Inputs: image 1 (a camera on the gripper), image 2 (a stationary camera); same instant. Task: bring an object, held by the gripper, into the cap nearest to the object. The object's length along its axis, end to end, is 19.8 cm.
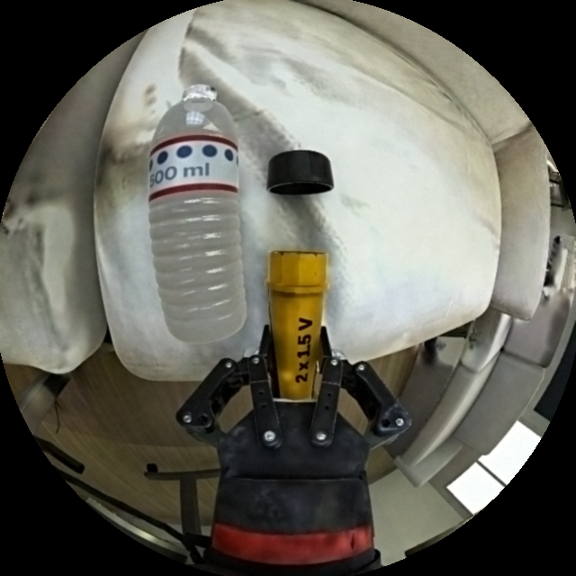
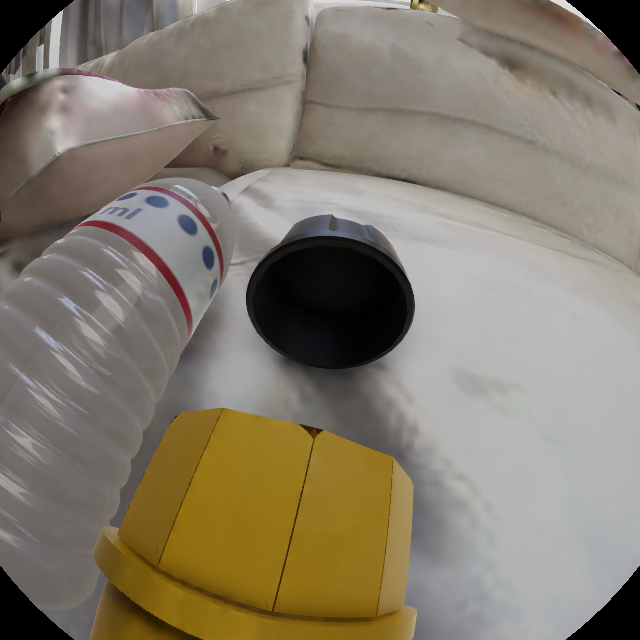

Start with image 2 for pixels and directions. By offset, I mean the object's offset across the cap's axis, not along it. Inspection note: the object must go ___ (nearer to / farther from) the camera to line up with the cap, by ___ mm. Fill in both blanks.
Farther from, 2 mm
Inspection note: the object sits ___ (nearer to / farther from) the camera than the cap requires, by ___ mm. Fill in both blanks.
Nearer to, 2 mm
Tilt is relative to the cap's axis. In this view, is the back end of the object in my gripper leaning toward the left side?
Yes
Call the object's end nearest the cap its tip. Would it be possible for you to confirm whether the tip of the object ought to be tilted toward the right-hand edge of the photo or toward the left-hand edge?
It ought to be tilted toward the left-hand edge.
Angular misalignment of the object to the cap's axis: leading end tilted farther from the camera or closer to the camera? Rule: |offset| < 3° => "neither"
neither
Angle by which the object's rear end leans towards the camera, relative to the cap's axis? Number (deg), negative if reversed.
+2.1
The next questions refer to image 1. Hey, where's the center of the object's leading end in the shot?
(298, 252)
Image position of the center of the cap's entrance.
(300, 189)
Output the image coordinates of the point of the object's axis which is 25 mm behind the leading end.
(297, 284)
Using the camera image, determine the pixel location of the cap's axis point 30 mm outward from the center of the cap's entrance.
(301, 227)
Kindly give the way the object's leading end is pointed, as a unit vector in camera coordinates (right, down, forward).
[0.03, -0.98, -0.21]
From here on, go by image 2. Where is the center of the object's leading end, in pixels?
(285, 476)
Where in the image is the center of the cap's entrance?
(328, 316)
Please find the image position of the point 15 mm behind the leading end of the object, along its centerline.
(264, 551)
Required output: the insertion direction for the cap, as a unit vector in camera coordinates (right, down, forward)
[0.09, -0.66, 0.74]
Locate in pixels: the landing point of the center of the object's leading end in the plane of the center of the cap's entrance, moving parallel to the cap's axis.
(313, 308)
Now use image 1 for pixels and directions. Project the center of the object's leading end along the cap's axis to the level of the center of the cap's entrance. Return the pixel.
(295, 188)
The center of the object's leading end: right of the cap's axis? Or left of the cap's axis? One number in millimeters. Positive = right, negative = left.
-4
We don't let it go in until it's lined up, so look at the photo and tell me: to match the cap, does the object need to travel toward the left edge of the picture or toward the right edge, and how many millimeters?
Toward the right edge, 4 mm
